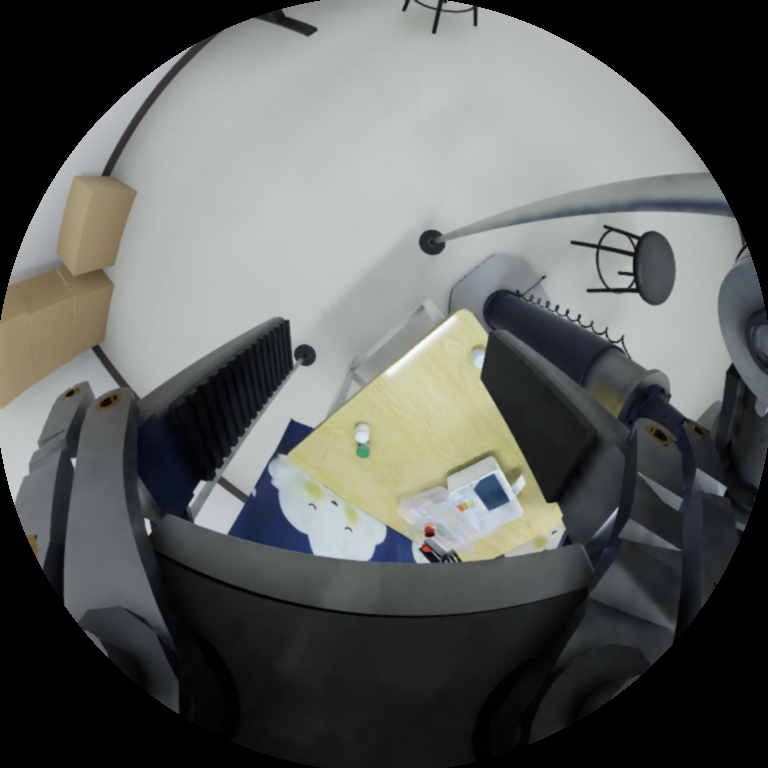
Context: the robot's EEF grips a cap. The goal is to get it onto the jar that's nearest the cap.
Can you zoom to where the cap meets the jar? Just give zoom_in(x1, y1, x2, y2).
zoom_in(370, 500, 470, 600)
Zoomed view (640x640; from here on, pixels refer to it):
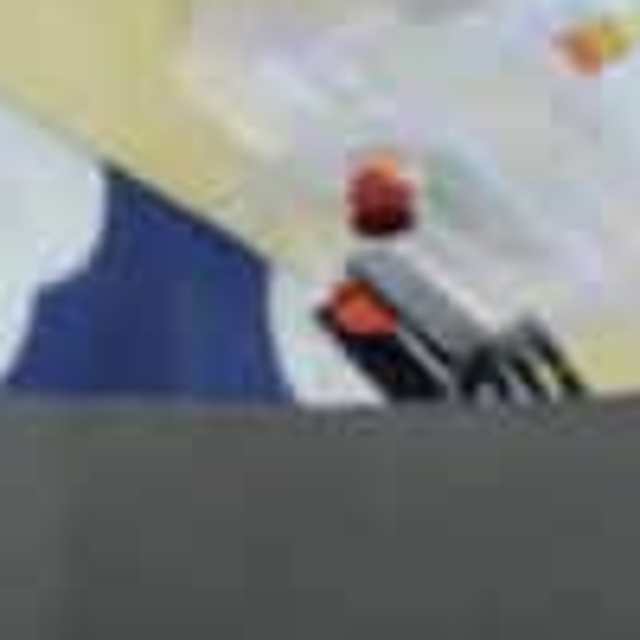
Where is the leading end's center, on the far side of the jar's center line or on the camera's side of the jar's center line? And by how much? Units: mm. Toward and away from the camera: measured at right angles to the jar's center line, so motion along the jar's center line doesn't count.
Can't tell exactly from this view: probably between 8 mm to the far side and 31 mm to the far side. A closer look or another angle would help.
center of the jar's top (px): [383, 222]
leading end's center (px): [371, 290]
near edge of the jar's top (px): [381, 206]
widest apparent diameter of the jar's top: 67 px
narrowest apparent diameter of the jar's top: 32 px
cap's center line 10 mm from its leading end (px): [373, 310]
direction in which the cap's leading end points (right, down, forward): [0.03, -0.41, 0.91]
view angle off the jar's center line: 59.8 degrees
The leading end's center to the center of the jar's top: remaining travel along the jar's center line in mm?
Hard to tell from this far: probably 0 to 35 mm. A closer look would settle it.
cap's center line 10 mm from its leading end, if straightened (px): [373, 311]
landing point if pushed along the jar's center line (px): [368, 240]
